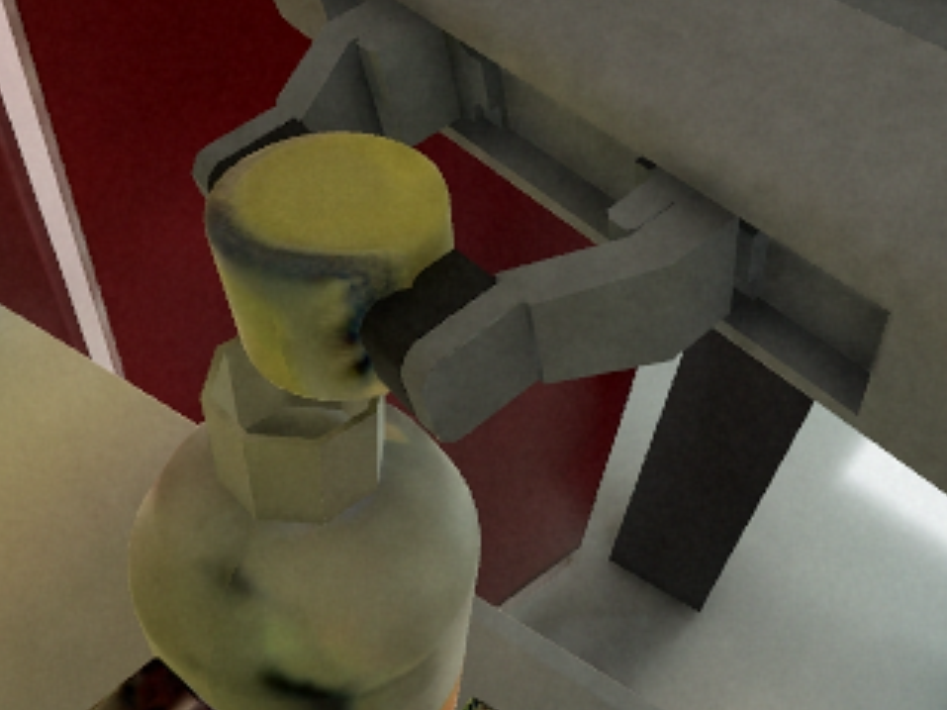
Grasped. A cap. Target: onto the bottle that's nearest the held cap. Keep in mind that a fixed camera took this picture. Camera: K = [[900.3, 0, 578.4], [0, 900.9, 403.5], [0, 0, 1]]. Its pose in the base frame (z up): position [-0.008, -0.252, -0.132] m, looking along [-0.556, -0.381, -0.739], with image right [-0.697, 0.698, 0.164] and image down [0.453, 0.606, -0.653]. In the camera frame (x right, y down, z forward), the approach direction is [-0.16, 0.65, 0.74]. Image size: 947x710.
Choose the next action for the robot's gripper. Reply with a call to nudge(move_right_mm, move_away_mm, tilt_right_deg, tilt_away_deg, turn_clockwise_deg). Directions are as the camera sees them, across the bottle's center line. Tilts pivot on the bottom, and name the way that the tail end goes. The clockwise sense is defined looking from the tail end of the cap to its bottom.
nudge(-9.3, -5.5, 7, -1, 0)

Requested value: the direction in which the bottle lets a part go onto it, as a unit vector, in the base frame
[0.00, 0.00, -1.00]

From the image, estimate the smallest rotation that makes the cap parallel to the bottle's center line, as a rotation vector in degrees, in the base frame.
[-5, -6, 0]

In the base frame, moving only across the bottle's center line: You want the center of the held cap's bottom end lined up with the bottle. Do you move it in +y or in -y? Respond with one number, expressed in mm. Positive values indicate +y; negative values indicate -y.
-0.4
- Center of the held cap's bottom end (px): (354, 325)
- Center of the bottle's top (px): (296, 378)
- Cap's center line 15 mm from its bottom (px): (339, 251)
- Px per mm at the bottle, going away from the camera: 4.7
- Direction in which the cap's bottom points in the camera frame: [-0.04, 0.65, 0.76]
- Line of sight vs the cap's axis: 47°
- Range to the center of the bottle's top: 14.9 cm
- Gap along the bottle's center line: 5.9 mm
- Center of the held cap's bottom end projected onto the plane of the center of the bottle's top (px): (355, 351)
